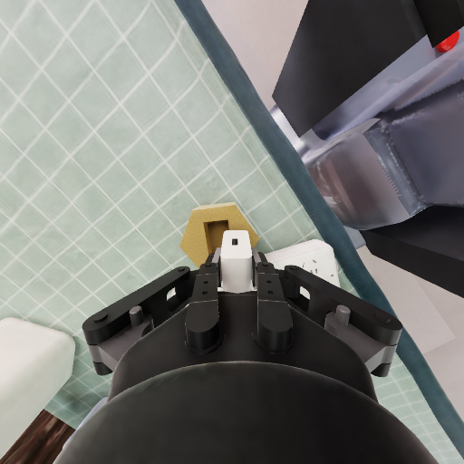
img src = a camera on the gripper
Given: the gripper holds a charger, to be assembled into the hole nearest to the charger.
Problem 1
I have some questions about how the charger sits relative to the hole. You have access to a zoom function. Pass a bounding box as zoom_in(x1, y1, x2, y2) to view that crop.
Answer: zoom_in(180, 190, 290, 300)
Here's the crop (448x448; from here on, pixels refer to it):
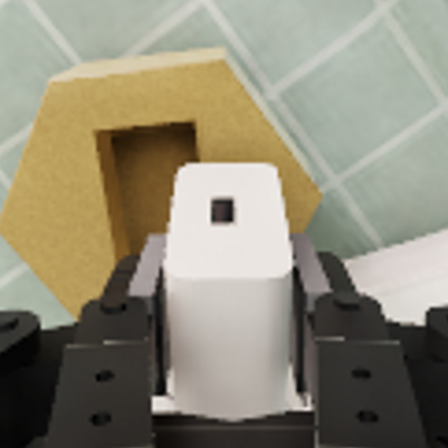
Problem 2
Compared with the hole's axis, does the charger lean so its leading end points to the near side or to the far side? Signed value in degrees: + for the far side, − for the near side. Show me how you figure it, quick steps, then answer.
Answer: Leading end at (228, 241)
50 mm back along its center line: (230, 374)
If it were straight, that would be at (228, 335)
The difference has a component of 40.3 px to the far side
At about 4.31 px/mm, that's 40.3 / 4.31 = 9.4 mm
Its rear end leans asin(9.4 / 50) = 11° that way, so its leading end points to the near side
Final answer: -11
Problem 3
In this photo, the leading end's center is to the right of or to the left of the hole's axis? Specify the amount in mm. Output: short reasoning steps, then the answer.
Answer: Leading end at (228, 241), hole at (156, 213)
Gap along the axis ≈ 6.5 mm
Pushed straight in, it lands at (228, 233)
Its miss has a component of 73.6 px right
Scale that way ≈ 3.46 px/mm
Offset = 73.6 / 3.46 = 21.3 mm
Final answer: 21.3 mm right
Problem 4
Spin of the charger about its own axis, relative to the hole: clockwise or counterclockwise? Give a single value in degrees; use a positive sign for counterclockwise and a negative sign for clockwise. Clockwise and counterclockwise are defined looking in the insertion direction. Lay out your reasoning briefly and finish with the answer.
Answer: Across its leading end, its midline runs from (188, 242) to (267, 241)
Matched to the hole, that would run from (189, 245) to (267, 238)
So it's rolled about 5° clockwise
Final answer: -5
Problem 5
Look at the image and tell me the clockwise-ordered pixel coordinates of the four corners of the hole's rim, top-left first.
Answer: (93, 130), (194, 119), (215, 290), (121, 299)
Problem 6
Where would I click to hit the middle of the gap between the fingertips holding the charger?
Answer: (229, 281)
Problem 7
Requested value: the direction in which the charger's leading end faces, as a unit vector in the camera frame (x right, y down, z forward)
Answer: [0.02, -0.45, 0.89]
